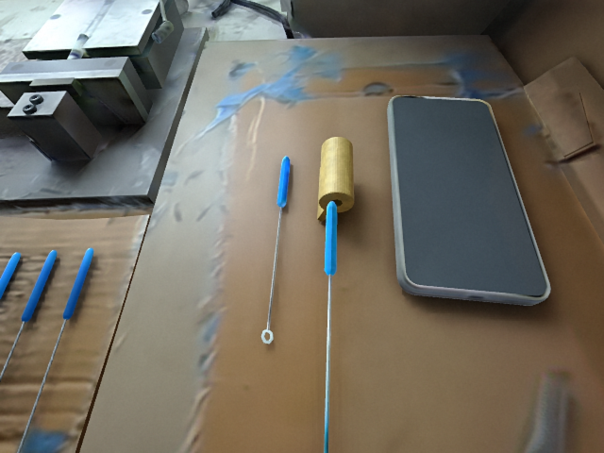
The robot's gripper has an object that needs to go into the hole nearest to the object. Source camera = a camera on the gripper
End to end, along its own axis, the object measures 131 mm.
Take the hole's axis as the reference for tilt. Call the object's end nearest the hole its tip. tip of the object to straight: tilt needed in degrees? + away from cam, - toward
-4°

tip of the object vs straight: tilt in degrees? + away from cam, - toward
+4°

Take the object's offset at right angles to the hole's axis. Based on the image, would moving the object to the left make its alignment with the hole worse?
Yes

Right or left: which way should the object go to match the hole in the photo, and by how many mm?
Right, 2 mm

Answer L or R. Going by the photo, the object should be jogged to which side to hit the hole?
R

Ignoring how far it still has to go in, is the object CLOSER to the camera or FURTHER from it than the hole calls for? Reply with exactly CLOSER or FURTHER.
CLOSER
